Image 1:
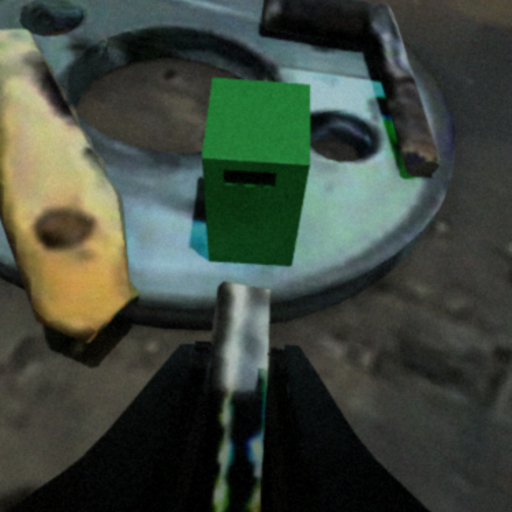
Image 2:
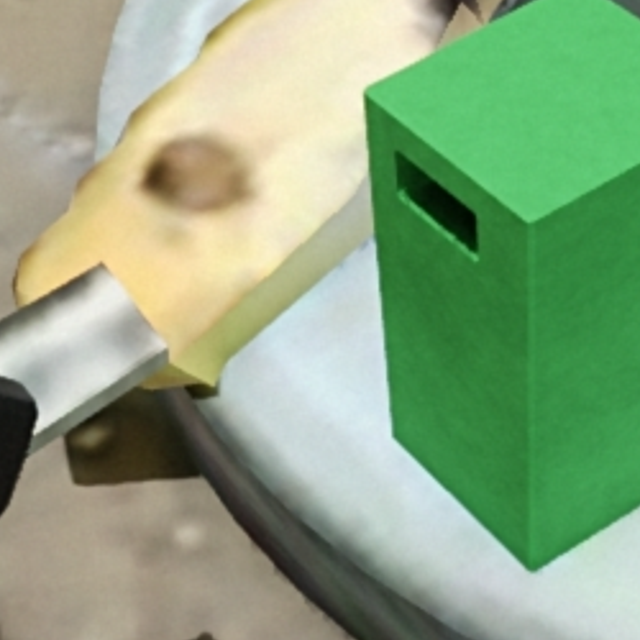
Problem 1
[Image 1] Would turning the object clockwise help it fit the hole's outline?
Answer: No.
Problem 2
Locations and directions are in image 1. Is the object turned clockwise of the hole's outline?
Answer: Yes.
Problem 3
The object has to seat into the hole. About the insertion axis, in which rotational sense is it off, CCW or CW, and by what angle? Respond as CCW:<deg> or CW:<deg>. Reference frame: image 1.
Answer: CW:20
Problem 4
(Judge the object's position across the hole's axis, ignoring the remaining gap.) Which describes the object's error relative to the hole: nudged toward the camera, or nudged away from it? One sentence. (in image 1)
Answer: It's nudged toward the camera.
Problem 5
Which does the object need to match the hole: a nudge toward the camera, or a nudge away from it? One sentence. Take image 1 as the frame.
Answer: It needs a nudge away from the camera.
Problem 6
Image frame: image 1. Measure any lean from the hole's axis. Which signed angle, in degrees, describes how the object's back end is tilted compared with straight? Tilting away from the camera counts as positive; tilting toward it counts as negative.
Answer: +6°
